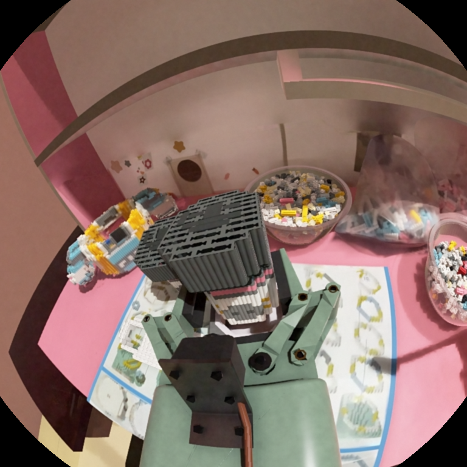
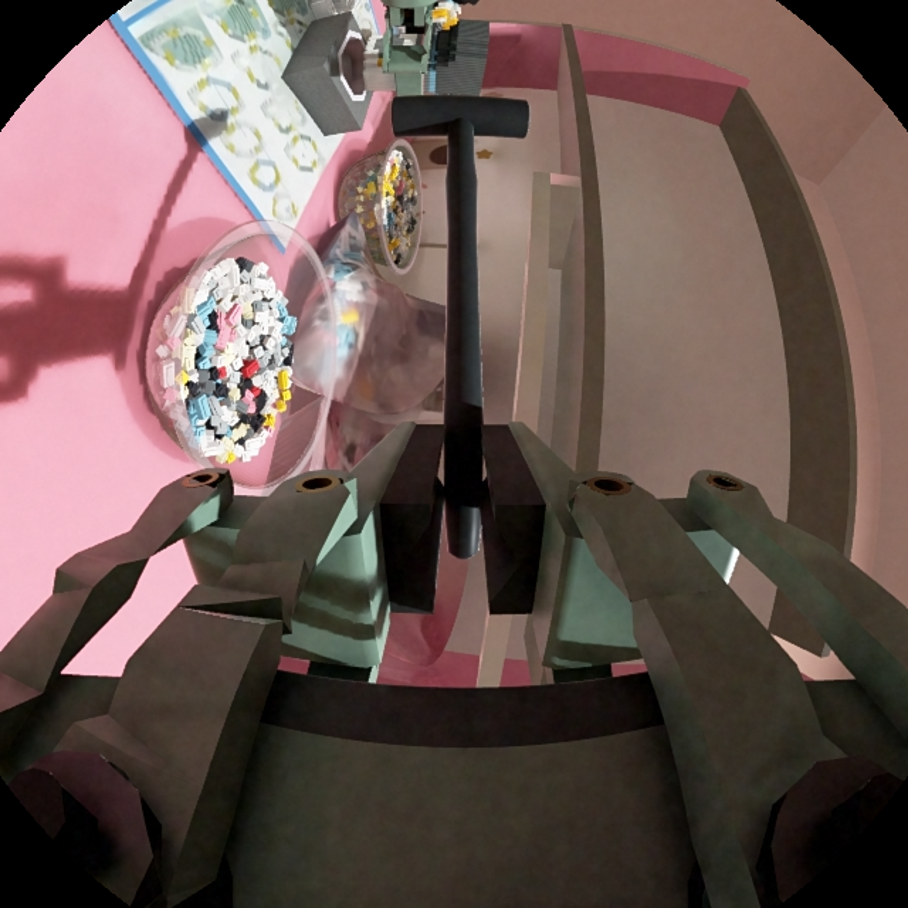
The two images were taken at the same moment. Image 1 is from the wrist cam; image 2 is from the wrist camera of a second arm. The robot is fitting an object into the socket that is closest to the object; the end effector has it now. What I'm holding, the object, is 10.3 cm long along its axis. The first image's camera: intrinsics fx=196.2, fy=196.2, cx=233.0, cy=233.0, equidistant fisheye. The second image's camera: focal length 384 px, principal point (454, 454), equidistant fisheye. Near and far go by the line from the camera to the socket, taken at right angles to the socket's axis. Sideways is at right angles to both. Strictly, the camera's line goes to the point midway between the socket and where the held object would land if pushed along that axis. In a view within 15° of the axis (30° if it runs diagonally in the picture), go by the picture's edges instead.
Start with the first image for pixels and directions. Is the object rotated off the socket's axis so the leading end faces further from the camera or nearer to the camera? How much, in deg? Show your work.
If it were straight, the object would be seen about 26° from end-on
It's seen about 39° from end-on
Its rear end leans 39 - 26 = 13° further from the camera, so its leading end points nearer to the camera
Final answer: Nearer, 13°
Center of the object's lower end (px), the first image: (248, 301)
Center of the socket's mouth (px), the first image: (250, 306)
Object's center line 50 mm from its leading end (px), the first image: (234, 266)
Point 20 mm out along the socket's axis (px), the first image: (247, 298)
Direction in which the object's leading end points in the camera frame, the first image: [0.28, 0.81, 0.52]
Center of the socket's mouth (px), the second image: (356, 65)
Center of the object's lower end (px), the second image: (369, 63)
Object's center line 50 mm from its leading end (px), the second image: (423, 63)
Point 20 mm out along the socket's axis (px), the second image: (376, 62)
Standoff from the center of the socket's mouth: 12.3 mm
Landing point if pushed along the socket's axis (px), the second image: (356, 66)
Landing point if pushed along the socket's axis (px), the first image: (250, 306)
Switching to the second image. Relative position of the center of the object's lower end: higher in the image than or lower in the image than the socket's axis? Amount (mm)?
Lower, 0.4 mm
